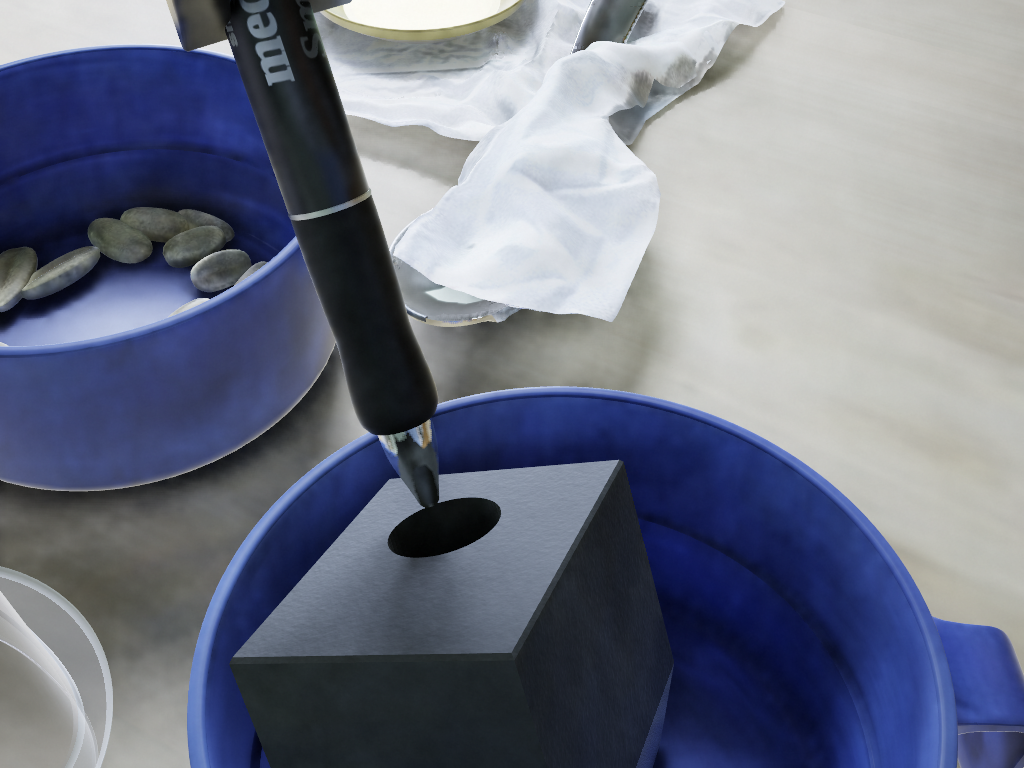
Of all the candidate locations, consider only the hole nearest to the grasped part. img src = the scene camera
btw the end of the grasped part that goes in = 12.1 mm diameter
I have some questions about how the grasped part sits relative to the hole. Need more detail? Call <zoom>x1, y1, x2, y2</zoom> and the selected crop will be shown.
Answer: <zoom>190, 230, 600, 640</zoom>
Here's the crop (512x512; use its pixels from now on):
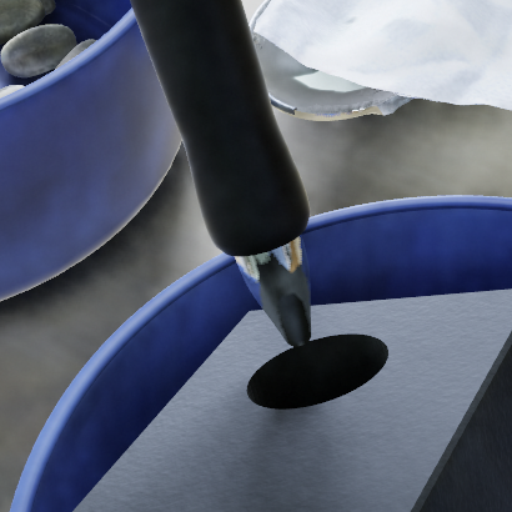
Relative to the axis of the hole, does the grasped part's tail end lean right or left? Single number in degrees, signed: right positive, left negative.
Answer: -0.8
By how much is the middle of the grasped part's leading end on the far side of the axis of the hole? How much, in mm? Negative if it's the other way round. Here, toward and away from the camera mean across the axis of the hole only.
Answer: 4
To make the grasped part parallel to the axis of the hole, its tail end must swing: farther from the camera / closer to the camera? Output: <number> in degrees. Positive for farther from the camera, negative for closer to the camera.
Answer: 0.8
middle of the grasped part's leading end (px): [300, 341]
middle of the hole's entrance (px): [317, 370]
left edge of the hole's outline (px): [246, 393]
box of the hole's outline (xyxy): [247, 333, 388, 409]
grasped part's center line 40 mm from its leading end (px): [193, 23]
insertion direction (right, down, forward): [0.25, 0.91, 0.34]
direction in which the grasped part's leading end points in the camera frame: [0.27, 0.90, 0.35]
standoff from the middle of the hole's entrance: 2 mm
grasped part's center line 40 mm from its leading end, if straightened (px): [198, 20]
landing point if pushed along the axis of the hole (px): [305, 358]
